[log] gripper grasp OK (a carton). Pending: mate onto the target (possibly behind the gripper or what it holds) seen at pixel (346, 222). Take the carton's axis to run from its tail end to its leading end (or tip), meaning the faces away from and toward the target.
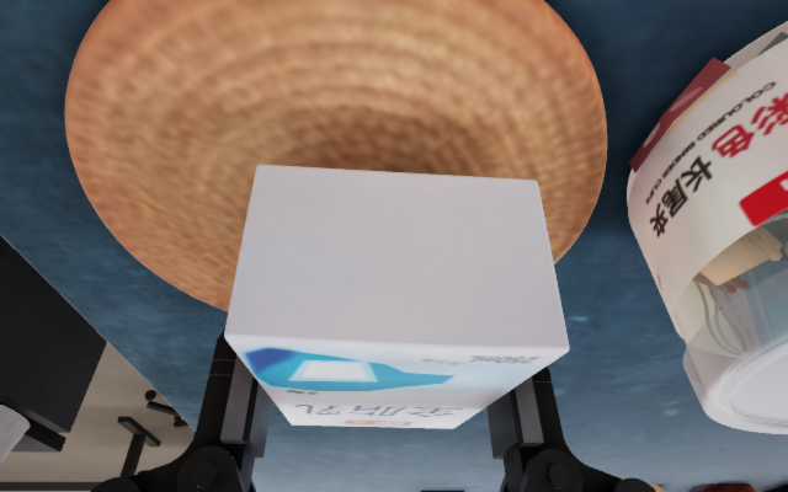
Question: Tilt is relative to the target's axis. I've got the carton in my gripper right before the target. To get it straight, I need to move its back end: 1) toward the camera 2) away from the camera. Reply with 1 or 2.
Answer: 1
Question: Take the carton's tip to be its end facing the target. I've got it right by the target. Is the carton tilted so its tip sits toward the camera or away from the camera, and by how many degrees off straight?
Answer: Tip toward the camera, 8°
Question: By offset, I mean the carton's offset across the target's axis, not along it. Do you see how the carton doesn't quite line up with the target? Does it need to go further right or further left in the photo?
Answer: It needs to go further left.
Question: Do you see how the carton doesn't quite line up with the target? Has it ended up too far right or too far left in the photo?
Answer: It's ended up too far right.
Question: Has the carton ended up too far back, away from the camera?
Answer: Yes
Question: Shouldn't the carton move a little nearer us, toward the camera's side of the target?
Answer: Yes
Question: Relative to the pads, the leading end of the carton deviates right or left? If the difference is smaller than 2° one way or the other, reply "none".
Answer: none
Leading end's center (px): (384, 275)
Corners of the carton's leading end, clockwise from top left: (256, 161), (539, 178), (448, 331), (300, 327)
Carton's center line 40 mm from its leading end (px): (383, 403)
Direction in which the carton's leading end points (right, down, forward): [0.00, -0.87, 0.50]
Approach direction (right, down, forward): [-0.01, -0.79, 0.61]
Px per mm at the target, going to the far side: 2.1
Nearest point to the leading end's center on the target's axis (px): (344, 246)
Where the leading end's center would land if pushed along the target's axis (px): (384, 252)
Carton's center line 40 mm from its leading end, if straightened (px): (384, 397)
